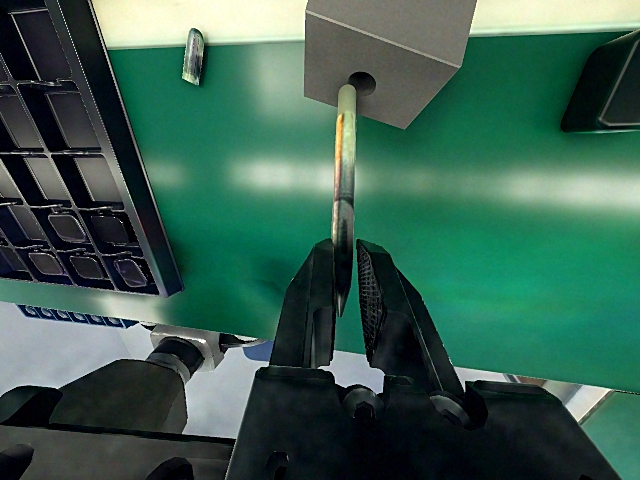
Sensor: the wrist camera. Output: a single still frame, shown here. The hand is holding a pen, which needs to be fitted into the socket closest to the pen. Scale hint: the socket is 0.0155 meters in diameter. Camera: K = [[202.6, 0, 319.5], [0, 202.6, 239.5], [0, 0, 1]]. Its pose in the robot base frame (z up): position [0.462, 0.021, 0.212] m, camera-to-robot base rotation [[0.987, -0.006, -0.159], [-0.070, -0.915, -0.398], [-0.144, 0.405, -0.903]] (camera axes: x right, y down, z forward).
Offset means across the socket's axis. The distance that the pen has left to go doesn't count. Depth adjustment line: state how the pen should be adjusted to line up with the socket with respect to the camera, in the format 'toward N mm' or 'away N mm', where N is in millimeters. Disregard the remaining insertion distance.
toward 4 mm

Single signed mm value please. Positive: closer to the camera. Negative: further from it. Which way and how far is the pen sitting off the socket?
-4

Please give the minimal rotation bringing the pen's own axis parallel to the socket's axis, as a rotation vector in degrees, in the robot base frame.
[4, -7, -11]

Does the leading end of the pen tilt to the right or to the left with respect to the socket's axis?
Left

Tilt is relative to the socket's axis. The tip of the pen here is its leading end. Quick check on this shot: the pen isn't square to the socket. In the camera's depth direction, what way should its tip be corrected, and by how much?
Toward the camera, 6°

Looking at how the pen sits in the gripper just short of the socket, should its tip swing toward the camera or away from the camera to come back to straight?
Its tip should swing 6° toward the camera.

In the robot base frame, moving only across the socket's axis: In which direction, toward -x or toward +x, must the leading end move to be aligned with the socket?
+x

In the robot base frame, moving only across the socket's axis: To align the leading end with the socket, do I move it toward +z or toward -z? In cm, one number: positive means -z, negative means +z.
-0.3

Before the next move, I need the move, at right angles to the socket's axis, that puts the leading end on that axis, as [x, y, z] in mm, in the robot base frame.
[7.0, -0.4, 3.0]
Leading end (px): (347, 91)
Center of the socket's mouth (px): (361, 84)
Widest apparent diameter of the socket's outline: 29 px
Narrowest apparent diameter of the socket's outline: 24 px
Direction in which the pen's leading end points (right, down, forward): [0.05, -0.99, 0.15]
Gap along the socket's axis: 0.2 cm
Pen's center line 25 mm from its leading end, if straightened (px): (336, 133)
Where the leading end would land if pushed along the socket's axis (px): (348, 87)
